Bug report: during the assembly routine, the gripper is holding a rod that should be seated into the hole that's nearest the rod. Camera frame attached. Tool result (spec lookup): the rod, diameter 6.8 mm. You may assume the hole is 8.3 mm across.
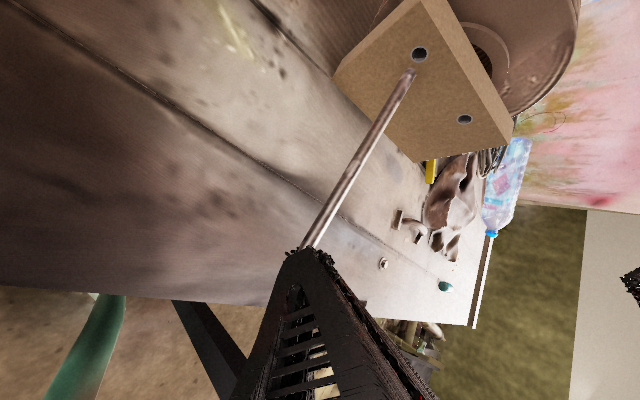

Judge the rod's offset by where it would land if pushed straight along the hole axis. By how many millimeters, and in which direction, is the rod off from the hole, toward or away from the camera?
3.6 mm toward the camera

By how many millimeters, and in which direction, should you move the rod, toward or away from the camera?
3.6 mm away from the camera

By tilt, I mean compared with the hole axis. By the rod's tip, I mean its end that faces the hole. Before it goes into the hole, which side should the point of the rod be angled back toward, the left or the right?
It should be angled back toward the left.

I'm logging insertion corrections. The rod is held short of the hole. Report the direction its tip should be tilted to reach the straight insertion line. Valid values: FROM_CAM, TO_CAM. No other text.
FROM_CAM

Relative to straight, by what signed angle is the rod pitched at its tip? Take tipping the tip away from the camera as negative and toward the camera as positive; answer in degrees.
+3°
